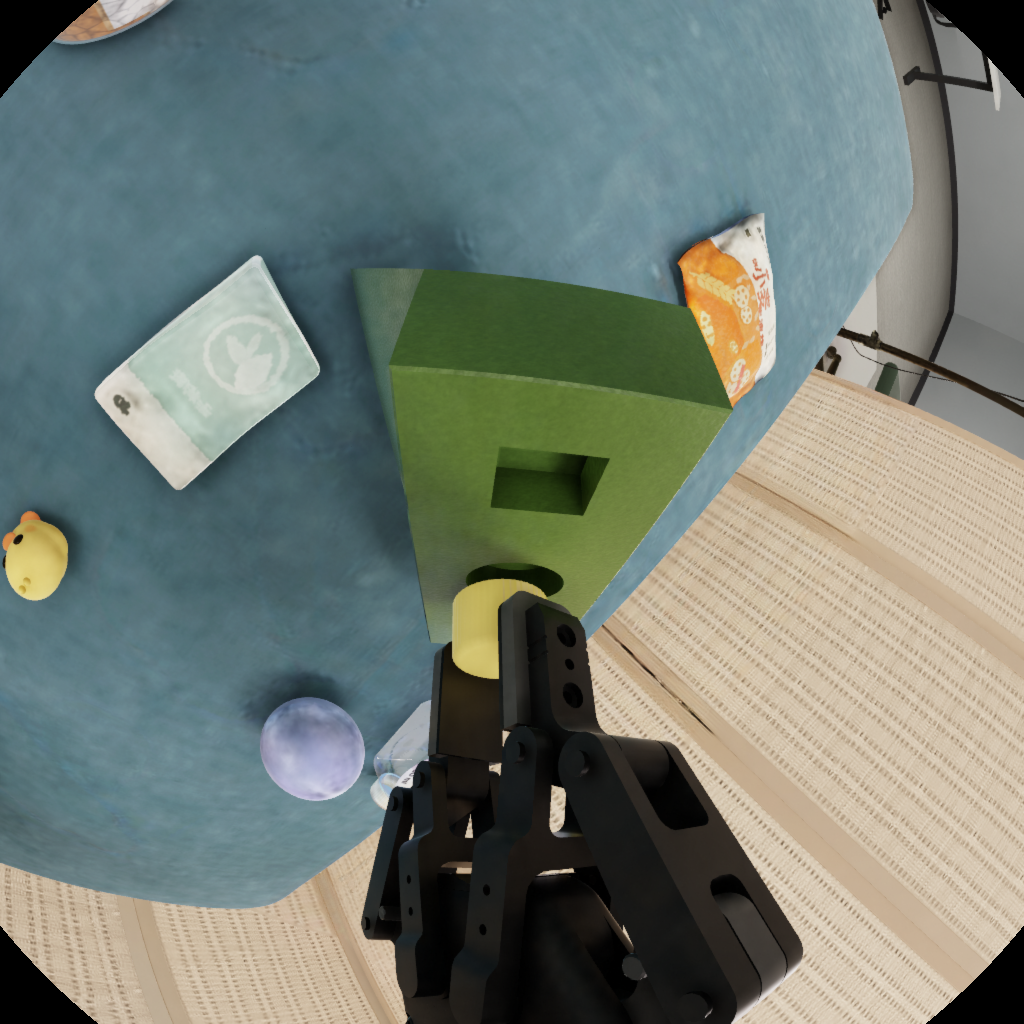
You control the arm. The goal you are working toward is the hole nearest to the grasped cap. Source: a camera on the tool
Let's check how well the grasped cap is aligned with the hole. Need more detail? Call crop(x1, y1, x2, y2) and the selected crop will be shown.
crop(380, 430, 630, 680)
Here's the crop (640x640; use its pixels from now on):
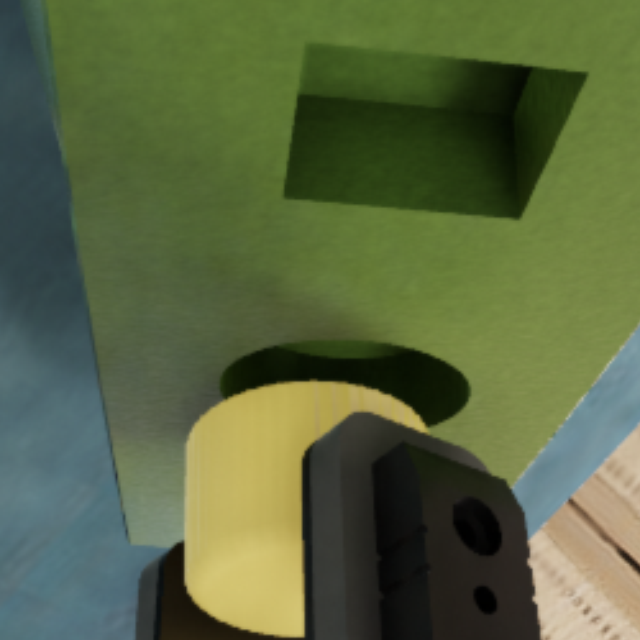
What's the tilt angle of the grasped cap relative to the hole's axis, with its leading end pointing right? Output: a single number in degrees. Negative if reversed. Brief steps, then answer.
Leading end at [308, 448]
10 mm back along its center line: [310, 519]
If it were straight, that would be at [304, 525]
The difference has a component of 6.1 px right
At about 8.38 px/mm, that's 6.1 / 8.38 = 0.7 mm
Its tail end leans asin(0.7 / 10) = 4° that way, so its leading end points left
So: -4
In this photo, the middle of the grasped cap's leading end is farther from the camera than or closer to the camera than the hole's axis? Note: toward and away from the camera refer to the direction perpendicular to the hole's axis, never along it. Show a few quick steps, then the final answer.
Leading end at [308, 448], hole at [344, 393]
Gap along the axis ≈ 6.2 mm
Pushed straight in, it lands at [310, 402]
Its miss has a component of 9.7 px farther from the camera
Scale that way ≈ 3.08 px/mm
Offset = 9.7 / 3.08 = 3.1 mm
So: farther
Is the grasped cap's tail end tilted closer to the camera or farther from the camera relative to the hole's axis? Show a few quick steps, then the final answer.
If it were straight, the grasped cap would be seen about 70° from end-on
It's seen about 58° from end-on
Its tail end leans 70 - 58 = 12° closer to the camera, so its leading end points farther from the camera
So: closer
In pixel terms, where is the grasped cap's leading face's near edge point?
[307, 378]
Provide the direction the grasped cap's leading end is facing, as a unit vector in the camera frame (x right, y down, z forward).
[-0.05, -0.73, 0.69]
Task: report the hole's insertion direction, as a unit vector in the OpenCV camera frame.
[0.03, -0.85, 0.53]
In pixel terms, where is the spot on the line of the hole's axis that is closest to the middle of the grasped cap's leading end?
[343, 440]
